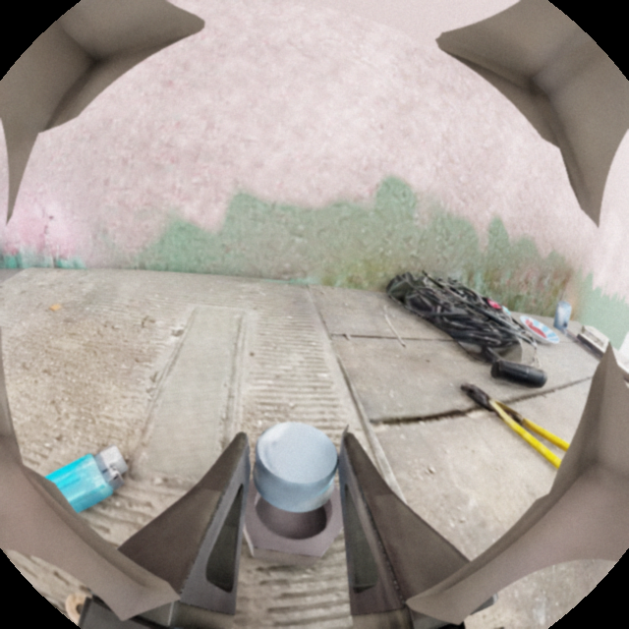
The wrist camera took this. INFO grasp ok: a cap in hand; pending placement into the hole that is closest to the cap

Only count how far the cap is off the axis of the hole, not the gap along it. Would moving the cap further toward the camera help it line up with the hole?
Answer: Yes

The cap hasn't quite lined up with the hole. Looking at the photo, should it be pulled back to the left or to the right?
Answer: It should be pulled back to the right.

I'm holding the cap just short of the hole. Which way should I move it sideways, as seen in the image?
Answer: Right.

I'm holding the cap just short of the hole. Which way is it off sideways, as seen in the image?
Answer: Left.
